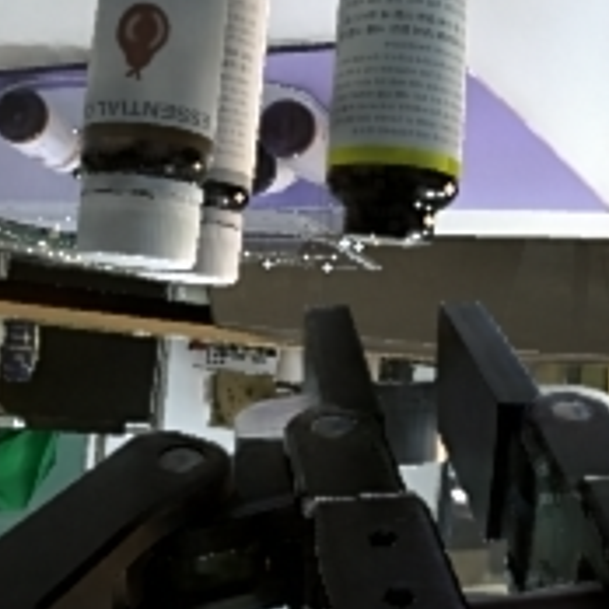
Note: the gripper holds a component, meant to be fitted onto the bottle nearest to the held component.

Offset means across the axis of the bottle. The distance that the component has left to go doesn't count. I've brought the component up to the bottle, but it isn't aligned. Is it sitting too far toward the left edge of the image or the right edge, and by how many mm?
The right edge, 2 mm
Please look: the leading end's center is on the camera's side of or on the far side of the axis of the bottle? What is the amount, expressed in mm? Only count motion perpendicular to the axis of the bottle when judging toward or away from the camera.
Can't tell exactly from this view: probably between 19 mm to the camera's side and 2 mm to the far side. A closer look or another angle would help.
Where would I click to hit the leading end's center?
(384, 382)
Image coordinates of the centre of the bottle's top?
(387, 239)
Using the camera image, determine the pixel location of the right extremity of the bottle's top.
(433, 243)
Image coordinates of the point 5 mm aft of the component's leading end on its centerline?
(384, 411)
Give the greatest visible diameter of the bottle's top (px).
92 px
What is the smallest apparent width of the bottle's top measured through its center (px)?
11 px
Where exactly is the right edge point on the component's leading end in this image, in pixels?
(446, 379)
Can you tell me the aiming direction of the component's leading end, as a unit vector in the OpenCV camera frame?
[-0.02, -0.99, 0.10]
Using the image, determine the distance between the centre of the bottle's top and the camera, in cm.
18.5 cm
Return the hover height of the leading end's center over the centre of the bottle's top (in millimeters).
25 mm
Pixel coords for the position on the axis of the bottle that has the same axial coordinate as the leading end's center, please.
(374, 381)
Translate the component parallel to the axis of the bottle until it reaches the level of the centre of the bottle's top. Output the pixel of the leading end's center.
(396, 238)
